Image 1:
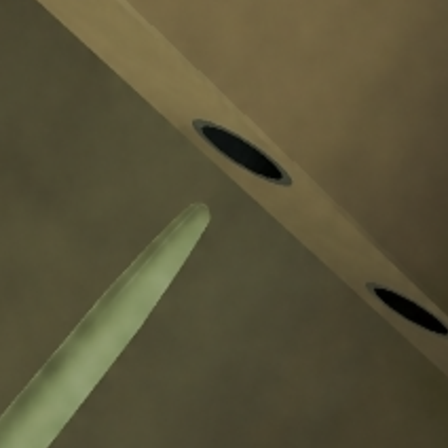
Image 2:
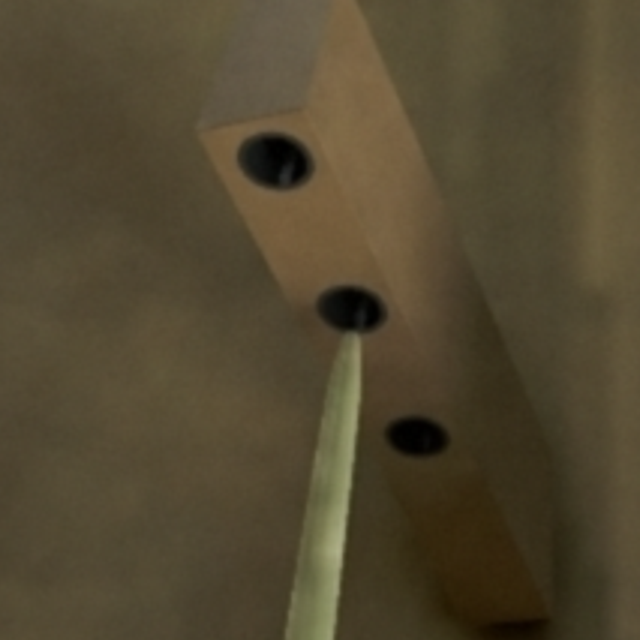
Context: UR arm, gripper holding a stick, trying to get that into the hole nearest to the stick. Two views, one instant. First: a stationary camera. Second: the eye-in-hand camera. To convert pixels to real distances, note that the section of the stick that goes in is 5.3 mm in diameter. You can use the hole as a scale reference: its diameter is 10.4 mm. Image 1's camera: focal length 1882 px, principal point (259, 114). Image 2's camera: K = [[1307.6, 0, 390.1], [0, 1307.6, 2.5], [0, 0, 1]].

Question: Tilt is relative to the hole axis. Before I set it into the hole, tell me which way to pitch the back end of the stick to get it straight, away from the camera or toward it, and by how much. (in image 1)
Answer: Away from the camera by 17°
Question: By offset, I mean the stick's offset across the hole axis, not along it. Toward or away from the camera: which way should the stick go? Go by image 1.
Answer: Away from the camera
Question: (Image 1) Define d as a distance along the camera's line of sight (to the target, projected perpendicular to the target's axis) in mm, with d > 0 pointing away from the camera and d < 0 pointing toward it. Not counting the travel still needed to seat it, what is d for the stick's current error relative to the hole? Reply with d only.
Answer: -3
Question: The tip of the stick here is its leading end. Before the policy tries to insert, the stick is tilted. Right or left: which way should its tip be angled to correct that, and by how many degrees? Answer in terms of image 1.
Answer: Left, 6 degrees
